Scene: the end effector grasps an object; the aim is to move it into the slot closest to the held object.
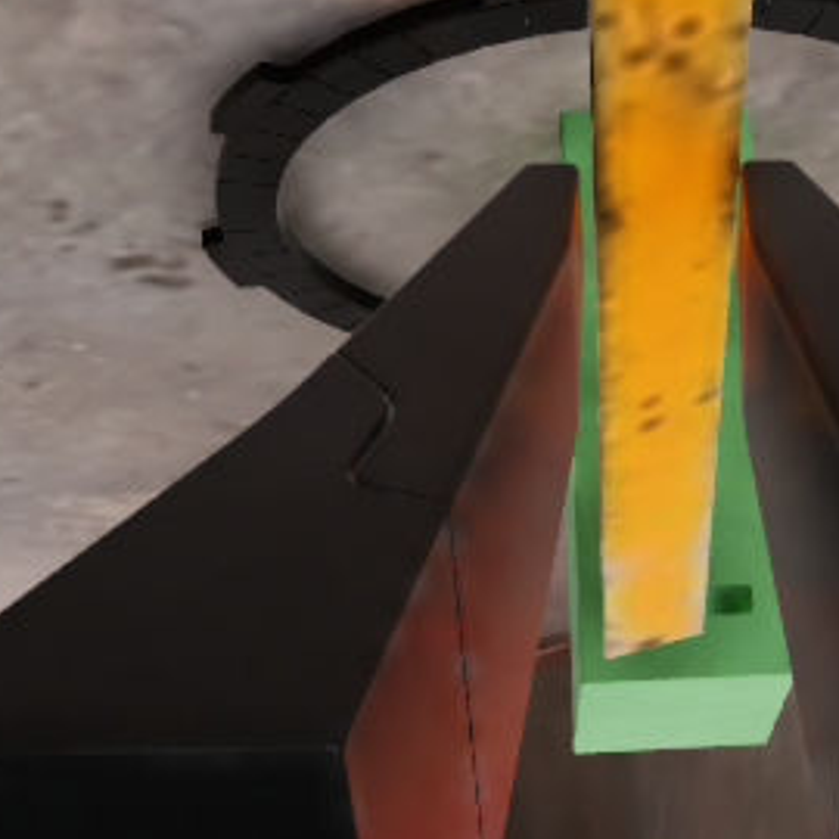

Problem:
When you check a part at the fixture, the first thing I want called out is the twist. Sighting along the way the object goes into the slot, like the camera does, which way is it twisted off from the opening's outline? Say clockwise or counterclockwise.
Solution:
counterclockwise
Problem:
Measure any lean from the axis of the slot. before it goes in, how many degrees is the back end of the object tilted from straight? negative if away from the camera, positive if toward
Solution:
-3.6°
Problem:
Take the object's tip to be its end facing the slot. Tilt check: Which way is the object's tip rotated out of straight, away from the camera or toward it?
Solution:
The tip is rotated 3.6° toward the camera.
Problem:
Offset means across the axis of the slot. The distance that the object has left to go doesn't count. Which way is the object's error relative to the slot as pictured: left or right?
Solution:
Left
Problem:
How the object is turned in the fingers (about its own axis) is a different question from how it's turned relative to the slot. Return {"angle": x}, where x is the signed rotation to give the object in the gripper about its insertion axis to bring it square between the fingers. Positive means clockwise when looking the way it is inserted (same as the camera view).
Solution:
{"angle": 14.9}
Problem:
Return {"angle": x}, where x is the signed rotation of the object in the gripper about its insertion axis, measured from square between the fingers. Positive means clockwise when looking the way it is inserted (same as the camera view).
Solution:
{"angle": -14.9}
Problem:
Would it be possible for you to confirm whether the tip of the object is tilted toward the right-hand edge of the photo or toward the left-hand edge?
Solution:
It is tilted toward the right-hand edge.
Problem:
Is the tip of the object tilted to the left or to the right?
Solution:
The tip is tilted to the right.
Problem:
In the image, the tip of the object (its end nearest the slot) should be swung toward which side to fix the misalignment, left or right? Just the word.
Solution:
left
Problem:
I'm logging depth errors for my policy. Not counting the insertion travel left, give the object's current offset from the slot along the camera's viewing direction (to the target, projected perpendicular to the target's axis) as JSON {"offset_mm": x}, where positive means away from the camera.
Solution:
{"offset_mm": -8.3}
